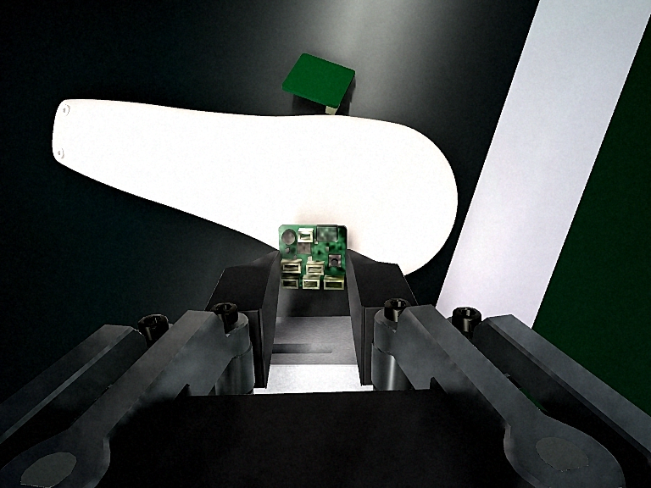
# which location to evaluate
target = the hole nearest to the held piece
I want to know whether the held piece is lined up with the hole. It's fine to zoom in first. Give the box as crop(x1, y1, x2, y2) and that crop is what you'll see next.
crop(180, 180, 410, 410)
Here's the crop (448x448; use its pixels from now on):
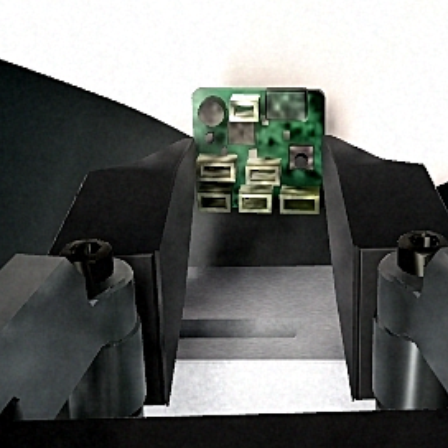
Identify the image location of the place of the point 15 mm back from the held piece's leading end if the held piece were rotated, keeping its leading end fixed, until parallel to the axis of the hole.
[256, 131]
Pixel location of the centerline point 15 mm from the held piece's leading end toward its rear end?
[257, 135]
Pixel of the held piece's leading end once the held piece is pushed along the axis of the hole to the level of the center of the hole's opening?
[264, 322]
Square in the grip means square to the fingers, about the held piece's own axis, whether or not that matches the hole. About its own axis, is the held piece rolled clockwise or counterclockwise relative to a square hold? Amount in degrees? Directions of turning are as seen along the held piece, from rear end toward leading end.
clockwise, 7°
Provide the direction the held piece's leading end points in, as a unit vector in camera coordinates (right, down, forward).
[0.01, 0.94, 0.33]
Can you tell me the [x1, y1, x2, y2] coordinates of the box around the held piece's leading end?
[197, 203, 325, 219]
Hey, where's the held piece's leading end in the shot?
[259, 211]
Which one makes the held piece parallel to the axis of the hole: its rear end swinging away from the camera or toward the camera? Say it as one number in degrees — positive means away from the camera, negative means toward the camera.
12
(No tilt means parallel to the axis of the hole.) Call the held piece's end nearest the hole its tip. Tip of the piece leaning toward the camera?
No
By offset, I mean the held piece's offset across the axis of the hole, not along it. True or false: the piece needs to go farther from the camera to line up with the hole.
False
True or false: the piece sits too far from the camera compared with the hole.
True
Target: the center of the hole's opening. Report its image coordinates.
[226, 328]
